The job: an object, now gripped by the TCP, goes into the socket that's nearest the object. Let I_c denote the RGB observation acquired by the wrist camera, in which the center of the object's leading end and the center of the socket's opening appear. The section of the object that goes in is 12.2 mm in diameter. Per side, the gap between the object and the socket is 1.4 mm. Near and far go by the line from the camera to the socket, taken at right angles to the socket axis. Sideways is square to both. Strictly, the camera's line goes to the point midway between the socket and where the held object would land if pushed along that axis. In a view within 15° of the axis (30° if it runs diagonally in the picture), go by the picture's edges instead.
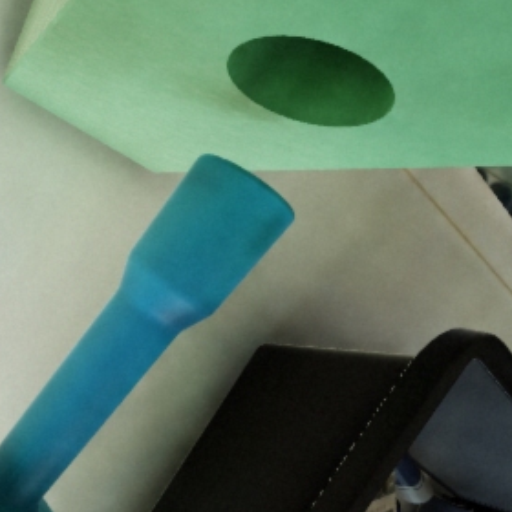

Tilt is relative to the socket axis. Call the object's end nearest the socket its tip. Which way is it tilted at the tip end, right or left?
right
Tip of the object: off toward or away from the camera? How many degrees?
Toward, 3°
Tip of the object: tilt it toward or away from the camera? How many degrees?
Away, 3°
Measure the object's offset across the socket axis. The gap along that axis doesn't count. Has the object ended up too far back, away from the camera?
Yes
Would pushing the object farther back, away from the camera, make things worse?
Yes
